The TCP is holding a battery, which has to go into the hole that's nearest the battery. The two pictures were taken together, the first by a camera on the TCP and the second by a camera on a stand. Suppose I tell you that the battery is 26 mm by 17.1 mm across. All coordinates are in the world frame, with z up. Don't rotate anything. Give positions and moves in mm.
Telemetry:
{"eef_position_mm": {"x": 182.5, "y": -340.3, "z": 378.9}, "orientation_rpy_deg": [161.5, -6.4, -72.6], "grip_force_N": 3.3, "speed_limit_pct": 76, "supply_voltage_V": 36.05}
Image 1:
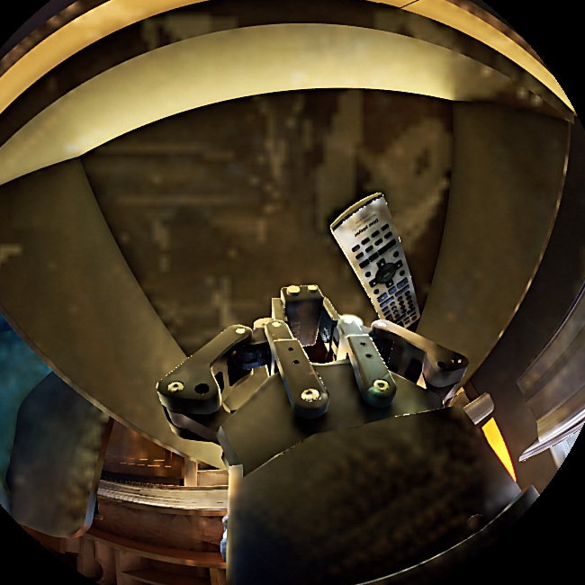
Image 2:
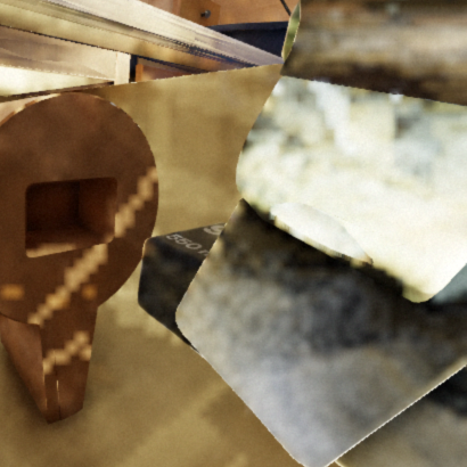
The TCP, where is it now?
{"x": 182.5, "y": -340.3, "z": 378.9}
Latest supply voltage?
36.05 V
